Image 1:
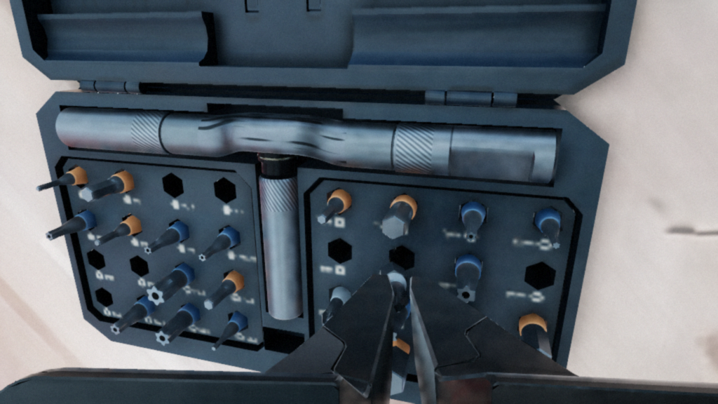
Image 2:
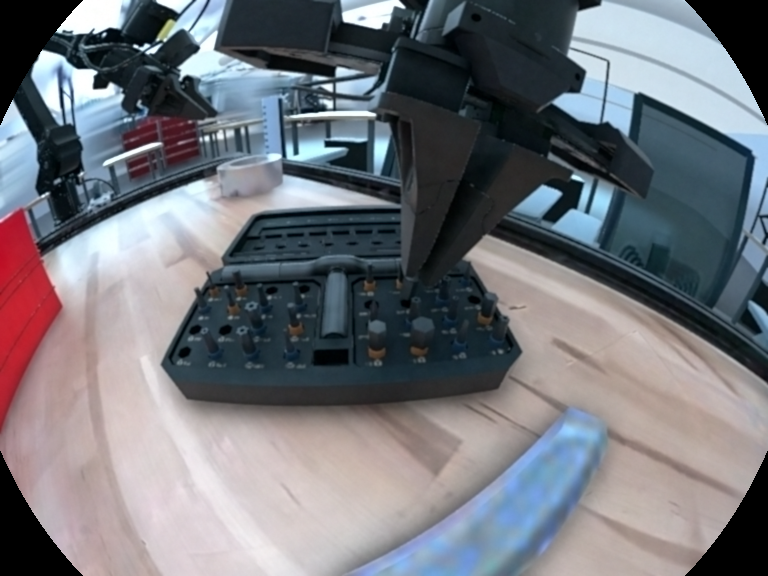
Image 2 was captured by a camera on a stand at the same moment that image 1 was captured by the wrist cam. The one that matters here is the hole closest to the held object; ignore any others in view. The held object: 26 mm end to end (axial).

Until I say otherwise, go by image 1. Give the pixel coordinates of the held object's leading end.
[391, 274]
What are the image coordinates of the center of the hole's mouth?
[401, 258]
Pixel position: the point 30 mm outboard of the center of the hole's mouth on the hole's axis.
[376, 319]
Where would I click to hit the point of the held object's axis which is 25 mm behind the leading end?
[398, 306]
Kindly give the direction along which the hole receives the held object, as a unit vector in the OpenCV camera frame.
[0.27, -0.32, 0.91]
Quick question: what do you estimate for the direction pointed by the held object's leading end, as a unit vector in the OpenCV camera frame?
[0.01, -0.11, 0.99]
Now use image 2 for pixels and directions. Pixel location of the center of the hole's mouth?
[407, 303]
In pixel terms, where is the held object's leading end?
[405, 297]
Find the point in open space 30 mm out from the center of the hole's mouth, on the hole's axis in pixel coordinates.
[412, 250]
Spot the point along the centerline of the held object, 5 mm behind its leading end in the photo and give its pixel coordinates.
[408, 288]
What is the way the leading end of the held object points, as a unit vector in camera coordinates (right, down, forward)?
[-0.25, 0.90, 0.36]
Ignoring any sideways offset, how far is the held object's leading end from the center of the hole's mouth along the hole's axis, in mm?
5.4 mm
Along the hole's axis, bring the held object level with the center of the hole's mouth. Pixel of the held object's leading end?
[405, 306]
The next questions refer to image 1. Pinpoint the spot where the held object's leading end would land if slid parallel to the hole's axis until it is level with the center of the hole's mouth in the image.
[395, 265]
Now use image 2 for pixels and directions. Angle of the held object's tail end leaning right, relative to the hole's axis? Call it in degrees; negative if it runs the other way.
11.0
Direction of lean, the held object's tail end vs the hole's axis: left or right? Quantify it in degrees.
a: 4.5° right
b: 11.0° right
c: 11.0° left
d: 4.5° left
b
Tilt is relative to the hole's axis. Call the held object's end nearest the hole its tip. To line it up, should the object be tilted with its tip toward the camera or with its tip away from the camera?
Tilt it 16.2° with its tip away from the camera.
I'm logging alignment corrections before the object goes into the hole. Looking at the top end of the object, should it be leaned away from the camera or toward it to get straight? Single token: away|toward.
toward
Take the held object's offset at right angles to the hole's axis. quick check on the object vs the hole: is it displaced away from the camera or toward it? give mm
toward the camera, 2.6 mm
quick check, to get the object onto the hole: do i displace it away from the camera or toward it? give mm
away from the camera, 2.6 mm
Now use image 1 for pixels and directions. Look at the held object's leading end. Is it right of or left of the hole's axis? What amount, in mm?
left, 0.9 mm
